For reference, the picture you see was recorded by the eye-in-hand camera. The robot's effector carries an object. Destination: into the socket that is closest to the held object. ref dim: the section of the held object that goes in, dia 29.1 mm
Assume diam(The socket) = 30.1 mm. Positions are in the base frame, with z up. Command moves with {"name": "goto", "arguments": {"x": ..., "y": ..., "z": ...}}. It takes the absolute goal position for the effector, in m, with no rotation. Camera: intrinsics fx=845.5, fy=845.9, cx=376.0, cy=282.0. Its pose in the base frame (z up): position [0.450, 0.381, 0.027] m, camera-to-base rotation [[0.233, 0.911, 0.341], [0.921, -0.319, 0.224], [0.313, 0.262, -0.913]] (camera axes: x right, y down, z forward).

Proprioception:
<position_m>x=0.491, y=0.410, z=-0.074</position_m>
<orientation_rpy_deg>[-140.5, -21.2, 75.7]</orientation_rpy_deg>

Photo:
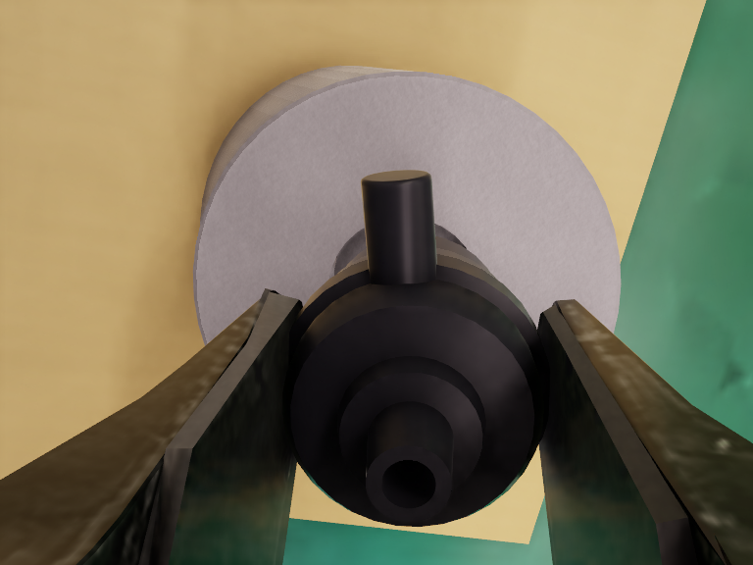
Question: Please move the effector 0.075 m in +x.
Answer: {"name": "goto", "arguments": {"x": 0.566, "y": 0.410, "z": -0.074}}

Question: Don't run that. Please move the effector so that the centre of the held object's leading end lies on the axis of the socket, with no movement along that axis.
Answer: {"name": "goto", "arguments": {"x": 0.494, "y": 0.407, "z": -0.075}}
